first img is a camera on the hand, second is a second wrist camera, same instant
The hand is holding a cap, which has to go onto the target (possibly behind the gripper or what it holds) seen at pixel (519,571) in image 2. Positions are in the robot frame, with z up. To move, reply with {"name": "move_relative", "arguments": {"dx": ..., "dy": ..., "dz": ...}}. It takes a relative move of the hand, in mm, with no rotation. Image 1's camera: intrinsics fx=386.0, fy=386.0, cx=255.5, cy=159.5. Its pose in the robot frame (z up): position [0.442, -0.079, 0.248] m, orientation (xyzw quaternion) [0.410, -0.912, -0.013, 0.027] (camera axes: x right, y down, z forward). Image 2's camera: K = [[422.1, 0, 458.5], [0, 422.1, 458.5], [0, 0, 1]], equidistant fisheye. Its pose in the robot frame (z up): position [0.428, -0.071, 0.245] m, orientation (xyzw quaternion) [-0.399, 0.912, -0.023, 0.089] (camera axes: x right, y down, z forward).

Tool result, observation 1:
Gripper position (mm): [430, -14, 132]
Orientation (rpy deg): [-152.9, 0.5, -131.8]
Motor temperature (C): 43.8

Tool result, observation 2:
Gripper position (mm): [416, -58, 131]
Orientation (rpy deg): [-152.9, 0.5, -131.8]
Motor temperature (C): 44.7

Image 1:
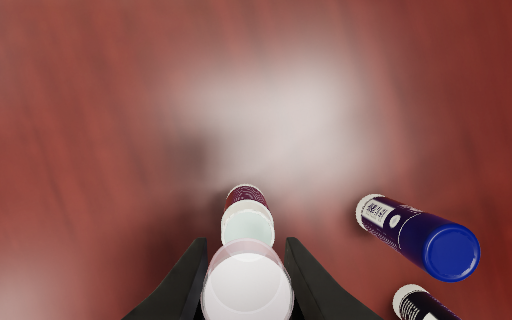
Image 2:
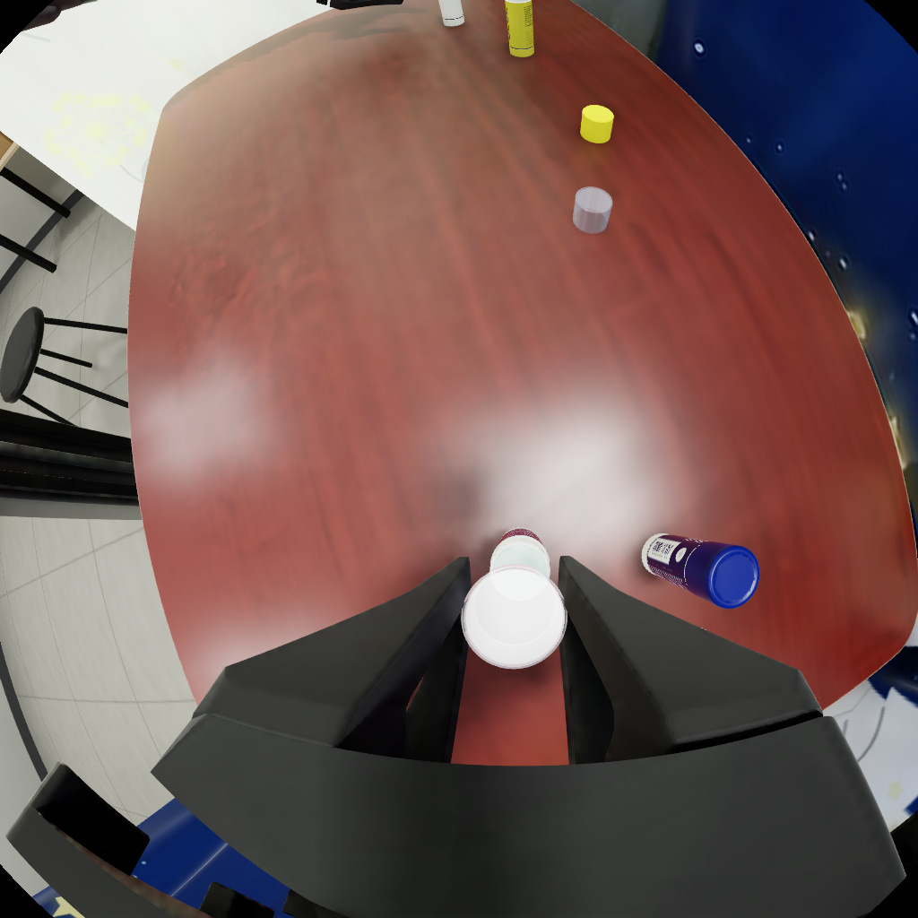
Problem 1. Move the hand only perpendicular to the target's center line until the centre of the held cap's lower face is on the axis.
{"name": "move_relative", "arguments": {"dx": 3, "dy": -4, "dz": 0}}
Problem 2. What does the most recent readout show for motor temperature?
44.7 C
